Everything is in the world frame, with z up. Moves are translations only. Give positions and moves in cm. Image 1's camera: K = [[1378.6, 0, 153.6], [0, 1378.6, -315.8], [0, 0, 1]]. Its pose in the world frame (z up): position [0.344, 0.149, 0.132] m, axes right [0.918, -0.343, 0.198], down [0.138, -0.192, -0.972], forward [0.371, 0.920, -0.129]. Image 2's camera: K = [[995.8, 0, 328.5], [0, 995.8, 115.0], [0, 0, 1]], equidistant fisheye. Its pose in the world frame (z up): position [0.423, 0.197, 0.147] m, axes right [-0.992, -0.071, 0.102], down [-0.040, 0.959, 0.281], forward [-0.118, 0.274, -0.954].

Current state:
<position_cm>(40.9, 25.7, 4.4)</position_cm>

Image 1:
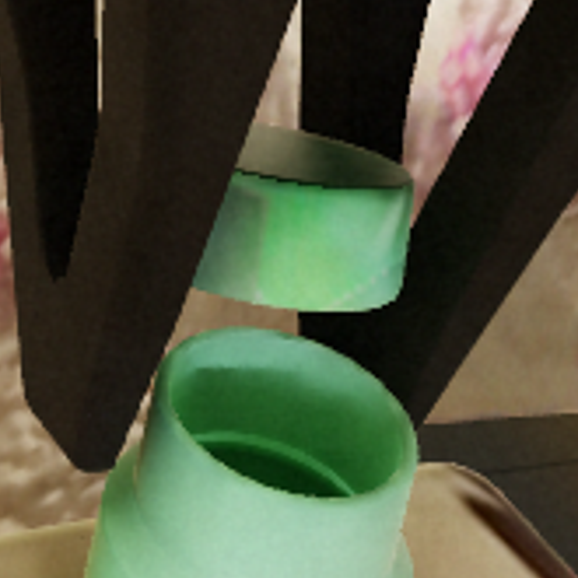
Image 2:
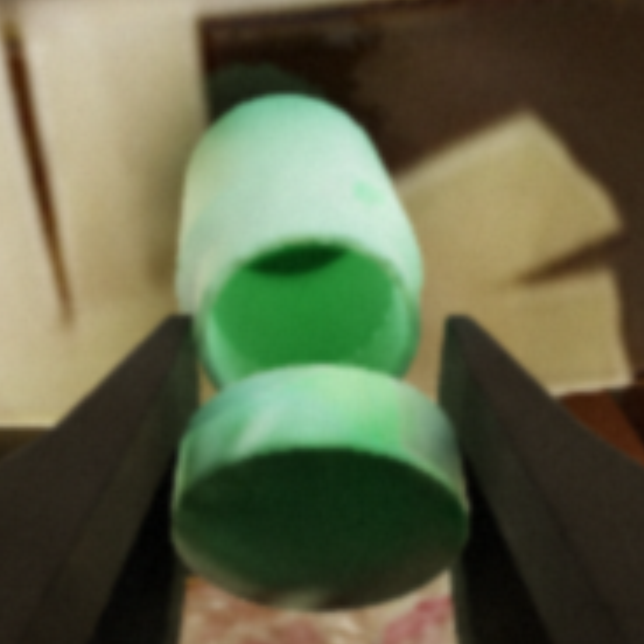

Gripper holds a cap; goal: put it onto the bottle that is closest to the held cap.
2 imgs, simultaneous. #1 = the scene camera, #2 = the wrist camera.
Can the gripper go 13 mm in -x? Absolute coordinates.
(39.6, 25.7, 4.4)
